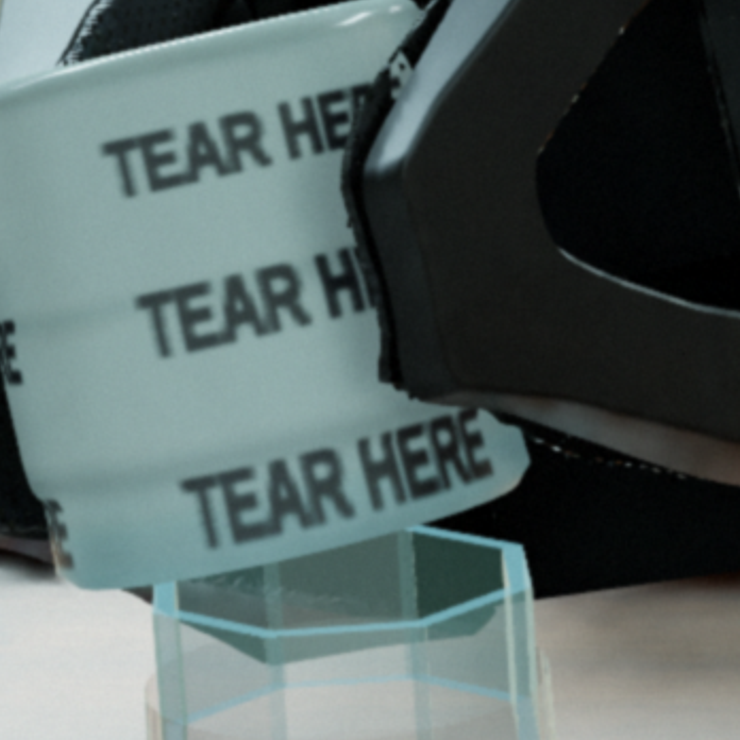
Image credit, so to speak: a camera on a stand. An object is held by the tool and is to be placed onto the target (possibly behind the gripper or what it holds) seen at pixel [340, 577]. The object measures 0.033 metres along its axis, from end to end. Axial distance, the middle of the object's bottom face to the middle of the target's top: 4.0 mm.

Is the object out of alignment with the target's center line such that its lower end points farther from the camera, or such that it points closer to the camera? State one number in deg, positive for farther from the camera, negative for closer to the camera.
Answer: -10
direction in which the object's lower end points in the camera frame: [0.22, 0.97, 0.13]

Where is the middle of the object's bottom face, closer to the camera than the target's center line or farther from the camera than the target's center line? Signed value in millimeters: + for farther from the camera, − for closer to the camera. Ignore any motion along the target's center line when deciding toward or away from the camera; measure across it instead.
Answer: -3

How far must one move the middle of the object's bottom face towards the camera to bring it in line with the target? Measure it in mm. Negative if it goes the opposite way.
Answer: -3
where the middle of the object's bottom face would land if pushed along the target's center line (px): (301, 591)
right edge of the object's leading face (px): (533, 478)
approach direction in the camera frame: [0.05, 0.95, 0.29]
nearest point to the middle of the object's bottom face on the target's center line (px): (336, 520)
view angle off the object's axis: 84°
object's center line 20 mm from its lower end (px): (226, 233)

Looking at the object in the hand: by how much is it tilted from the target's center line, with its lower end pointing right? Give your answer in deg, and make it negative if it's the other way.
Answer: 9

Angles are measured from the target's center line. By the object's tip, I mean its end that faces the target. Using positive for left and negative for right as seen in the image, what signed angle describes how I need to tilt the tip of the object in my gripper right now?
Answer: 9°
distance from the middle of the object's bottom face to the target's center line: 4 mm
